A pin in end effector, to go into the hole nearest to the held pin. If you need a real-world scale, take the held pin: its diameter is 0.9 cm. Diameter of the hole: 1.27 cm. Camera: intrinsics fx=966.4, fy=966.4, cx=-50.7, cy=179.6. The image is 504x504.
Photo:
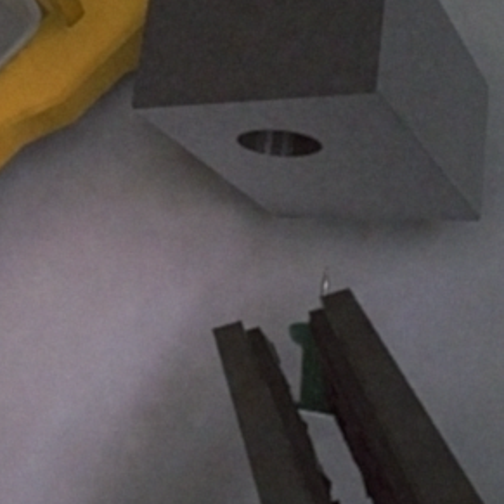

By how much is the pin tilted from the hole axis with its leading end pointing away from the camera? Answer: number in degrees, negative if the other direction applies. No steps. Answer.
-1
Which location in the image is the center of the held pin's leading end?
[327, 265]
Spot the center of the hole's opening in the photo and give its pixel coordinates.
[278, 143]
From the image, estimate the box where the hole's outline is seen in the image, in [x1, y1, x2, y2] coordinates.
[236, 129, 322, 157]
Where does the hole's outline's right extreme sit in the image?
[322, 147]
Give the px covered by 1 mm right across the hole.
6.8
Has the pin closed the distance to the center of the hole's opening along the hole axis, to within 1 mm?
no
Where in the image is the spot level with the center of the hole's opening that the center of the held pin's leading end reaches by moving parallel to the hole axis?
[339, 153]
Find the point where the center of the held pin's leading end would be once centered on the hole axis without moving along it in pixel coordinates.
[265, 255]
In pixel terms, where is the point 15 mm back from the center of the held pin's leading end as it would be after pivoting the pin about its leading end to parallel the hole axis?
[317, 365]
